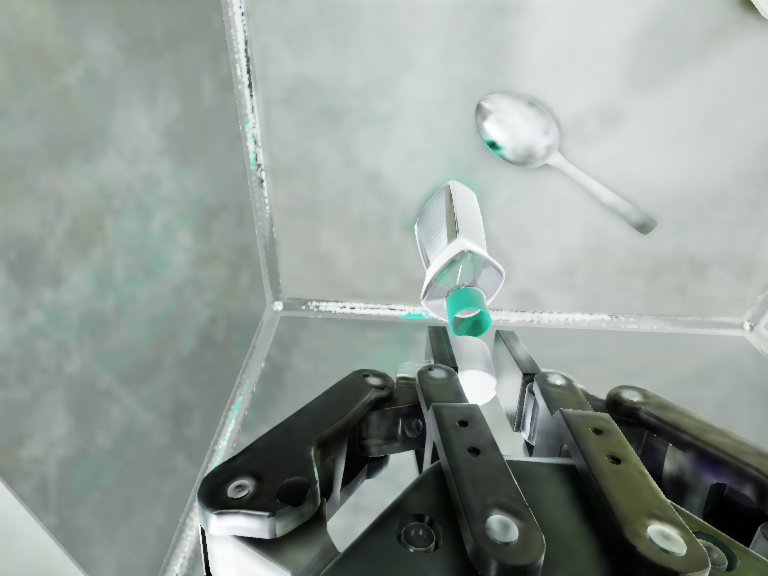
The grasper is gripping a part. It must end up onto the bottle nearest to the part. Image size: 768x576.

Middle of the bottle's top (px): (470,323)
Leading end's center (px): (461,355)
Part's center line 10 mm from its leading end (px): (464,374)
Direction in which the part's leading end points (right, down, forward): [-0.01, -0.61, 0.79]
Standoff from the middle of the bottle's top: 2.72 cm
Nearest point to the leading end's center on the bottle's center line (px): (479,365)
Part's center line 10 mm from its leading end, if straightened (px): (464,373)
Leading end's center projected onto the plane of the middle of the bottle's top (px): (453,314)
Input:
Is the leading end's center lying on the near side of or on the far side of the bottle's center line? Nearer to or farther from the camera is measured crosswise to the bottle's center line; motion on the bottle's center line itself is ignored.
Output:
Near side
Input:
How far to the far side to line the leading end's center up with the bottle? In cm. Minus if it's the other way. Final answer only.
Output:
0.78
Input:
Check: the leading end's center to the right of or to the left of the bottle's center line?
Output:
Left
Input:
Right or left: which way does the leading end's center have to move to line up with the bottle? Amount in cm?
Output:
Right, 0.67 cm
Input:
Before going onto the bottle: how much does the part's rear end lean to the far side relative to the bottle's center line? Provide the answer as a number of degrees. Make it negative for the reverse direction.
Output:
2.1
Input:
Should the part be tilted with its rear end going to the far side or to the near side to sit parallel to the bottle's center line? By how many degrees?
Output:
Near side, 2.1 degrees
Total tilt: 2.2 degrees
